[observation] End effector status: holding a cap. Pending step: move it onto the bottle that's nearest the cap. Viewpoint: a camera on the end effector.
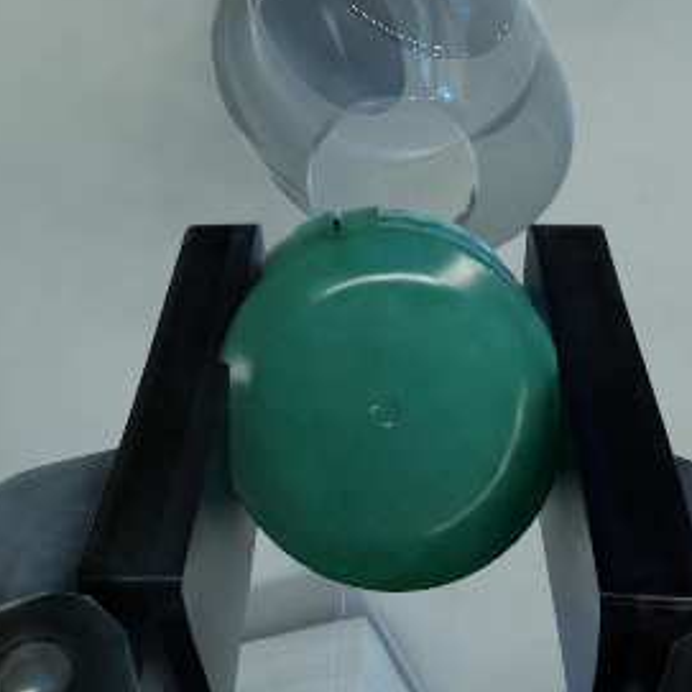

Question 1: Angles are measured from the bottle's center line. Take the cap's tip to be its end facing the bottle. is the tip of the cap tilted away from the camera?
yes
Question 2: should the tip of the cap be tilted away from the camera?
no
